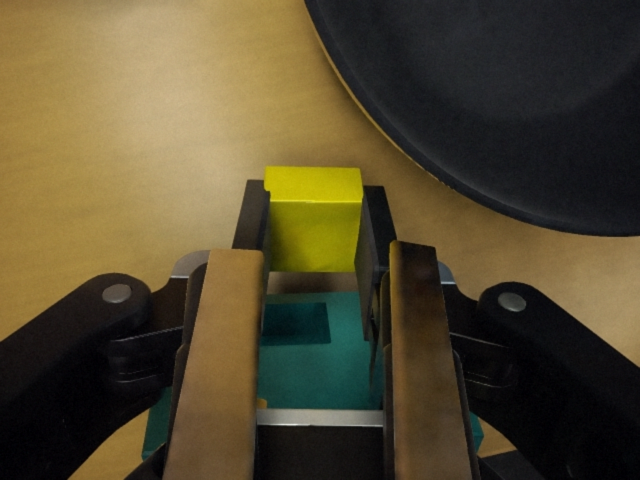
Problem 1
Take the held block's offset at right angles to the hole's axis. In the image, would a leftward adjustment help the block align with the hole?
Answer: Yes

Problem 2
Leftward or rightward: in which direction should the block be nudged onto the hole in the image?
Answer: Leftward

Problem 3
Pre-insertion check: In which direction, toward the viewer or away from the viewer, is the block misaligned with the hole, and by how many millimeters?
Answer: Away from the viewer, 3.0 mm

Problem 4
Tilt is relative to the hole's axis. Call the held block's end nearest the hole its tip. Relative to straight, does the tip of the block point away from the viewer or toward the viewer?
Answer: away

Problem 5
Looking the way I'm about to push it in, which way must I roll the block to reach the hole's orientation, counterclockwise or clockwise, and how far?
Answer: Counterclockwise, 3°.

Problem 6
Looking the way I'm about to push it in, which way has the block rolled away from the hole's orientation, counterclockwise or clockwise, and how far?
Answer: Clockwise, 3°.

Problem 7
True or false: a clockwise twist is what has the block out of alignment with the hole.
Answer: True
